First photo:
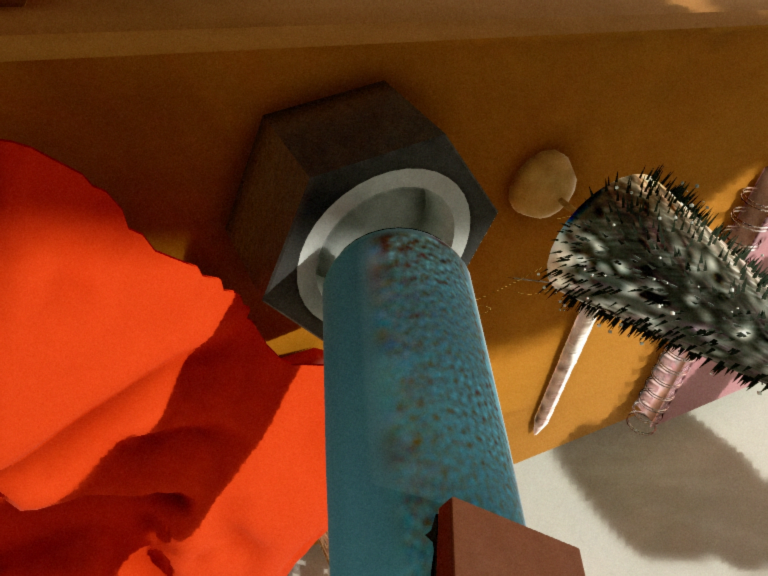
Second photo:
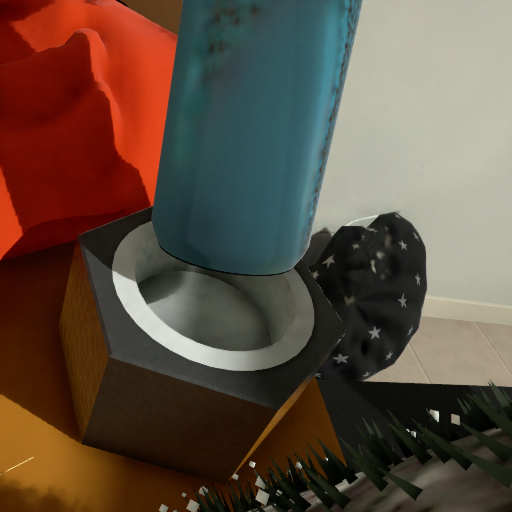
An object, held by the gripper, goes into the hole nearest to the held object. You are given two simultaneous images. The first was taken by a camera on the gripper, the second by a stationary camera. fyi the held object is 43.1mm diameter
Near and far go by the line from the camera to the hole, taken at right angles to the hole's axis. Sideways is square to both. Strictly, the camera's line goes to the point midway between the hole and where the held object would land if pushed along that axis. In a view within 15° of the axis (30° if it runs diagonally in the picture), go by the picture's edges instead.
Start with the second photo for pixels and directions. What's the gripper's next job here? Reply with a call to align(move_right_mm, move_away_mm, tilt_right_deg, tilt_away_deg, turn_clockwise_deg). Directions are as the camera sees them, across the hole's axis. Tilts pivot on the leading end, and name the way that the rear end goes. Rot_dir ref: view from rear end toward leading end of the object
align(1.7, -2.3, 13, -18, 0)
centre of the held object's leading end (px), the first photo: (394, 276)
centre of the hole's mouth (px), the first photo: (388, 254)
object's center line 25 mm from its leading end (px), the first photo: (402, 340)
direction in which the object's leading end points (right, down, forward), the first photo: [-0.07, -0.70, 0.71]
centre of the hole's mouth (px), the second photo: (219, 283)
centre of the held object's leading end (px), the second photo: (227, 251)
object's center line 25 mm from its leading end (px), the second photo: (243, 161)
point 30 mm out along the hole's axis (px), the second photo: (257, 200)
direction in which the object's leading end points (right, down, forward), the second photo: [-0.19, 0.93, 0.31]
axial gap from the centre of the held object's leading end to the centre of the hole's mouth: 9.9 mm
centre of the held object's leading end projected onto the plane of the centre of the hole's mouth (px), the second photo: (215, 276)
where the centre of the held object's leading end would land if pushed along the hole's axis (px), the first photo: (379, 257)
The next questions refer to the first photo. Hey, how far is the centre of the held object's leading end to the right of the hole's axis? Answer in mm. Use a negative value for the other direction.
-2.5
